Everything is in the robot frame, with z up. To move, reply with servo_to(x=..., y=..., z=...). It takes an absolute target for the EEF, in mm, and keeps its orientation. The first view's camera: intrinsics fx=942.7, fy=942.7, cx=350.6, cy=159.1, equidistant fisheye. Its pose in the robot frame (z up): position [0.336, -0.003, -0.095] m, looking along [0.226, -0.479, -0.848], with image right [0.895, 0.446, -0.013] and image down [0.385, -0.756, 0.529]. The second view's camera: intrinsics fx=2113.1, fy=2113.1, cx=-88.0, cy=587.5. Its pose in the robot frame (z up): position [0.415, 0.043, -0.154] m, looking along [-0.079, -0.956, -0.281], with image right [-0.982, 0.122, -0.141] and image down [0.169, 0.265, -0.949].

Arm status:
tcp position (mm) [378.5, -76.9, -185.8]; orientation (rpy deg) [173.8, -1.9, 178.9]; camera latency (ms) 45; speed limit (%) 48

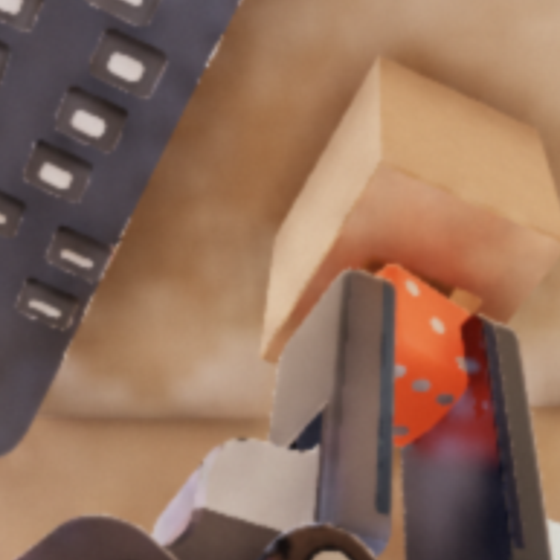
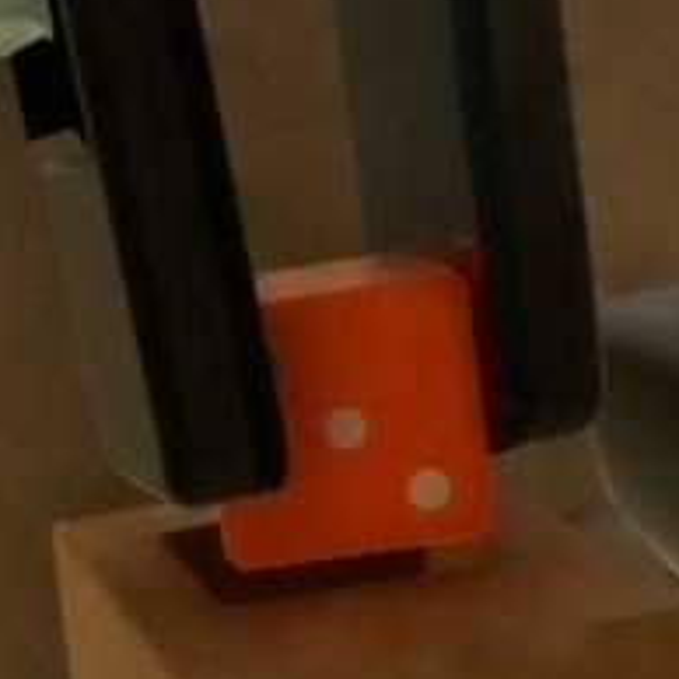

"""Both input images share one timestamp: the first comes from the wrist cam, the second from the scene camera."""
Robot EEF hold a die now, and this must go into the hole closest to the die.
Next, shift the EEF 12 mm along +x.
servo_to(x=390.5, y=-76.9, z=-185.8)
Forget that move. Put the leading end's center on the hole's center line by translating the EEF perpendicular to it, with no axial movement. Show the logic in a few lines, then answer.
Now at [378.5, -76.9, -185.8]
Move by [1.3, -1.6, 0.0]
x: 378.5 + 1.3 = 379.8
y: -76.9 - 1.6 = -78.5
z: -185.8 + 0.0 = -185.8
Answer: servo_to(x=379.8, y=-78.5, z=-185.8)
